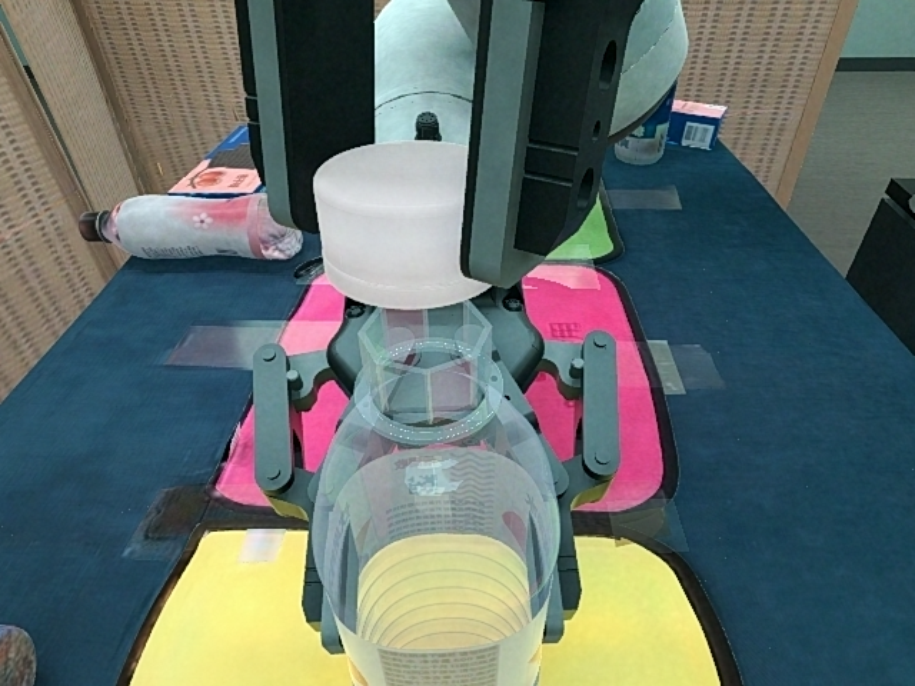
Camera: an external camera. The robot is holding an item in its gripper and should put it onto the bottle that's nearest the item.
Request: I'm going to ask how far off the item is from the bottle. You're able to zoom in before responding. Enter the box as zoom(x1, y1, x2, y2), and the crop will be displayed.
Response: zoom(230, 130, 570, 470)
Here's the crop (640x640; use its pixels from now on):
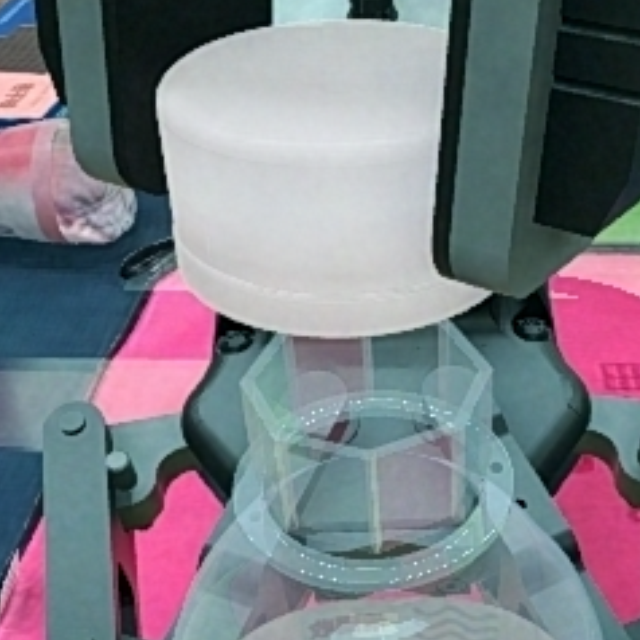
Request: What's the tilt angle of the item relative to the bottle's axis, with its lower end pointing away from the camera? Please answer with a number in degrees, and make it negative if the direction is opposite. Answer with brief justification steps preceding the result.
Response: Lower end at [348, 247]
10 mm back along its center line: [343, 148]
If it were straight, that would be at [340, 150]
The difference has a component of 1.9 px away from the camera
At about 4.97 px/mm, that's 1.9 / 4.97 = 0.4 mm
Its upper end leans asin(0.4 / 10) = 2° that way, so its lower end points towards the camera
Answer: -2
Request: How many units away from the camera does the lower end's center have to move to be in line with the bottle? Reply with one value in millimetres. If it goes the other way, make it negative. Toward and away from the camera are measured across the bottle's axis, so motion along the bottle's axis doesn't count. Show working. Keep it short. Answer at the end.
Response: Lower end at [348, 247], bottle at [367, 374]
Gap along the axis ≈ 16.3 mm
Pushed straight on, it lands at [358, 381]
Its miss has a component of 6.8 px towards the camera
Scale that way ≈ 5.78 px/mm
Offset = 6.8 / 5.78 = 1.2 mm
Answer: 1.2
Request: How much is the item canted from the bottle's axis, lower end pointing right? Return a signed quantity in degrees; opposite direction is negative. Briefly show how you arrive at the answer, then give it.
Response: Lower end at [348, 247]
10 mm back along its center line: [343, 148]
If it were straight, that would be at [340, 150]
The difference has a component of 2.6 px right
At about 11.13 px/mm, that's 2.6 / 11.13 = 0.2 mm
Its upper end leans asin(0.2 / 10) = 1° that way, so its lower end points left
Answer: -1
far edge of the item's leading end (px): [343, 175]
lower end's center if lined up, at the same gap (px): [357, 240]
